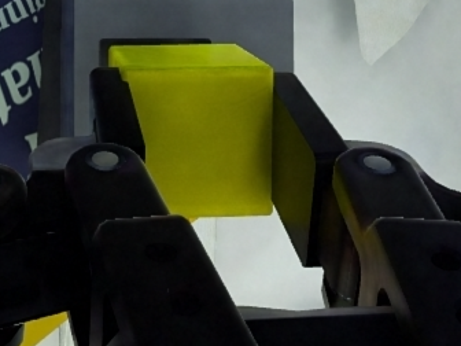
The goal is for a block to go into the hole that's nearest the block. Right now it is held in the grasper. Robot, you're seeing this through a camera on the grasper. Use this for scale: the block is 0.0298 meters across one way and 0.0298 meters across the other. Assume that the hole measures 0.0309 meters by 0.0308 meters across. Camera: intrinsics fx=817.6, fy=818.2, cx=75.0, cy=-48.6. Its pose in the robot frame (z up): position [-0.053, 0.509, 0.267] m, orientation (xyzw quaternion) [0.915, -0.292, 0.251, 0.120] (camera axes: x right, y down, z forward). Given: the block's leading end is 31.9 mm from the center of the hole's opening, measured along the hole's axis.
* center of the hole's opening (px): x=155, y=95
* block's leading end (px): x=172, y=108
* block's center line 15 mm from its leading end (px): x=185, y=124
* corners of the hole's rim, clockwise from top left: x=99, y=38, x=211, y=37, x=211, y=152, x=99, y=154
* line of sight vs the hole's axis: 14°
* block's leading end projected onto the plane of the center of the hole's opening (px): x=145, y=91
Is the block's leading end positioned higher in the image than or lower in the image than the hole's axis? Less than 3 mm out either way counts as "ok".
ok
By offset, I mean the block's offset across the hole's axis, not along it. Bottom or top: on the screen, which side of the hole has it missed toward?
top
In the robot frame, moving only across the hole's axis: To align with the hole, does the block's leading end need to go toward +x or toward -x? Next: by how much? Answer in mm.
+x, 2 mm
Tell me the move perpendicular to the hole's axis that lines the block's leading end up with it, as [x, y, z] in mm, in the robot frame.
[1.6, -2.3, 1.4]
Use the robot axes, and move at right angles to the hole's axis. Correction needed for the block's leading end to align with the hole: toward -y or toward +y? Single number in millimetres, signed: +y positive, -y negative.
-2
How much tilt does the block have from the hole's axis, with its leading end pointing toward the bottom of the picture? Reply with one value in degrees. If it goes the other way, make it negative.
-5
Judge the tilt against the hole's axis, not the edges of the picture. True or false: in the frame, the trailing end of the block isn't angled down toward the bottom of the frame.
False
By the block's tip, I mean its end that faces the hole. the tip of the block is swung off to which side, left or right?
right
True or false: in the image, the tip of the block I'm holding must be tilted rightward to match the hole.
False
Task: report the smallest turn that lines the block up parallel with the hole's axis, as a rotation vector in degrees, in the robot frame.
[-2, 6, -3]
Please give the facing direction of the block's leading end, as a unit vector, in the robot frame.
[0.38, -0.30, -0.88]
